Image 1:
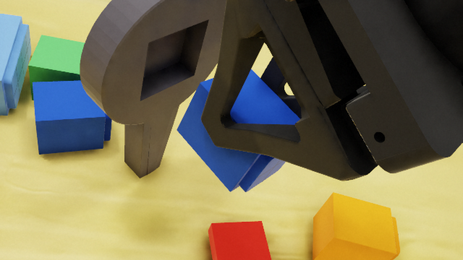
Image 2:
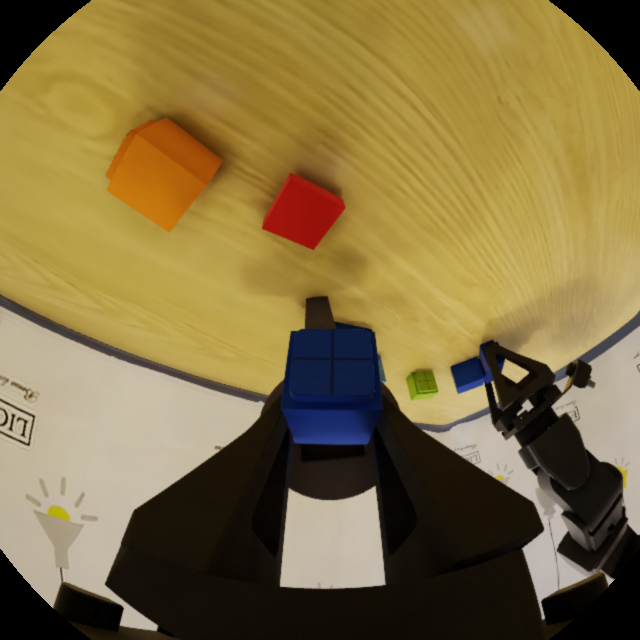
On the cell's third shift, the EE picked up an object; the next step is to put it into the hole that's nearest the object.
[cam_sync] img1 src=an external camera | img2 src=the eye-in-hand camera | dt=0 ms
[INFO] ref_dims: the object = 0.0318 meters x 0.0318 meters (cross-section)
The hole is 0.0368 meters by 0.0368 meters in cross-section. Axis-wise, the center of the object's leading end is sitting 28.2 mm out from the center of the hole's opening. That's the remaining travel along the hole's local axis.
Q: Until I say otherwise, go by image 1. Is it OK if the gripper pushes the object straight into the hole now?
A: Not yet. Swing the object's back end 5° up in the image and 3° towards the camera, pivoting on its leading end. Twist it 7° counterclockwise, as seen from its back end. Then push it straight in.
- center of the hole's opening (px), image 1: (174, 60)
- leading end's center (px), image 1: (212, 97)
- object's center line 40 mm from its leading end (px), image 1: (270, 160)
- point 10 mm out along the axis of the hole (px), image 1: (187, 73)
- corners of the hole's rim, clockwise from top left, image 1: (148, 42), (209, 19), (194, 75), (139, 101)
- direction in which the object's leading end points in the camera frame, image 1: [-0.65, -0.71, 0.28]
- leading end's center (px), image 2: (331, 411)
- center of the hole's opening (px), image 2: (330, 426)
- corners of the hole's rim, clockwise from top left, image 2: (295, 399), (358, 392), (368, 454), (299, 461)
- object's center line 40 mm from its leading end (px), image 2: (332, 364)
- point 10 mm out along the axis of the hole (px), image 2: (330, 422)
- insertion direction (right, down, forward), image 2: [0.06, 0.60, 0.80]
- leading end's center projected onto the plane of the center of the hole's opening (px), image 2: (332, 426)
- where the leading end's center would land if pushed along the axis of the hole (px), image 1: (172, 61)
